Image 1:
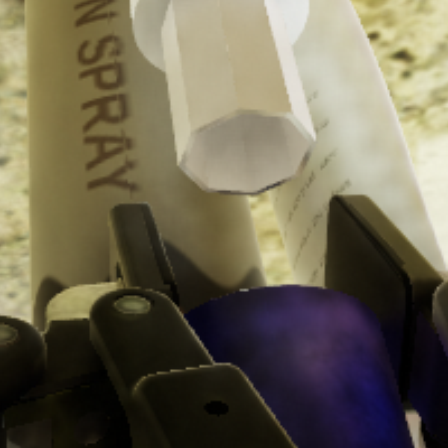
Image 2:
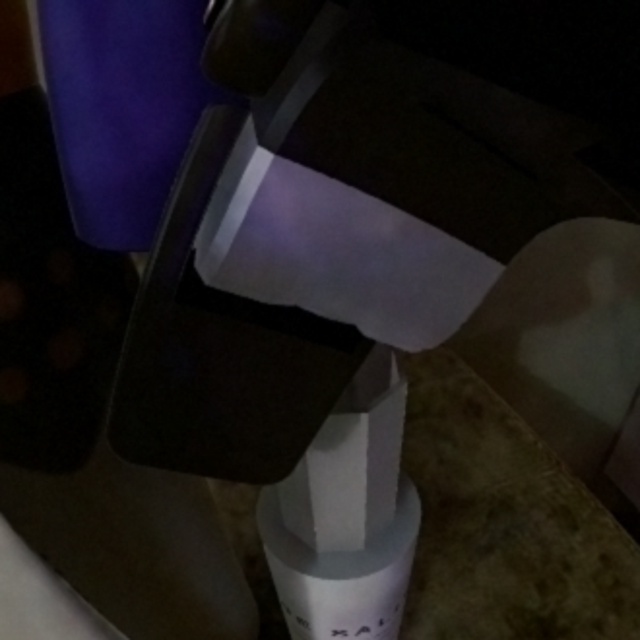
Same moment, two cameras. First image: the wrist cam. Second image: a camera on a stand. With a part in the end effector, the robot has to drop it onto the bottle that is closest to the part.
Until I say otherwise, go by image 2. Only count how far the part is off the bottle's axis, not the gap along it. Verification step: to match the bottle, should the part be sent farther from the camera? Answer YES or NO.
YES

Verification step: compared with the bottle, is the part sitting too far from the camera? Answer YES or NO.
NO

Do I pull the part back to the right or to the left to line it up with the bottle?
right

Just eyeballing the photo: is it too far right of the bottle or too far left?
It's too far left.

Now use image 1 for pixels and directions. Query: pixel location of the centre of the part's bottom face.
[267, 343]

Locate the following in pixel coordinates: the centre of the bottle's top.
[246, 154]

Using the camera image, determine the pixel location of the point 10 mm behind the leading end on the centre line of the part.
[279, 401]

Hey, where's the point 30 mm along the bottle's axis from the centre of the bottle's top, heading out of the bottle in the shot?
[276, 303]

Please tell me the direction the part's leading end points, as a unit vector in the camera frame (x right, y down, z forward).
[-0.01, -0.73, 0.68]

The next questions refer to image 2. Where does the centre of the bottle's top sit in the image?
[332, 366]

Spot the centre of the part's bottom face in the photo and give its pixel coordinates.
[220, 191]

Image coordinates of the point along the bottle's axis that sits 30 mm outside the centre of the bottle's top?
[327, 174]

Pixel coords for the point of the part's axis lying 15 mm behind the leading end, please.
[209, 70]

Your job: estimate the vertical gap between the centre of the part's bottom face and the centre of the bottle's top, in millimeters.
29.5

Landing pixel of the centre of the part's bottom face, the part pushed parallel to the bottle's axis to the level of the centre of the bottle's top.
[249, 381]

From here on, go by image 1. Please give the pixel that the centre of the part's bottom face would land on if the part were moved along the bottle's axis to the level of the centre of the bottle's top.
[241, 201]

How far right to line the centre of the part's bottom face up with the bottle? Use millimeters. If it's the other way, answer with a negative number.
+2.5

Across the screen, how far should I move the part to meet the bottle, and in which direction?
2.5 mm to the right
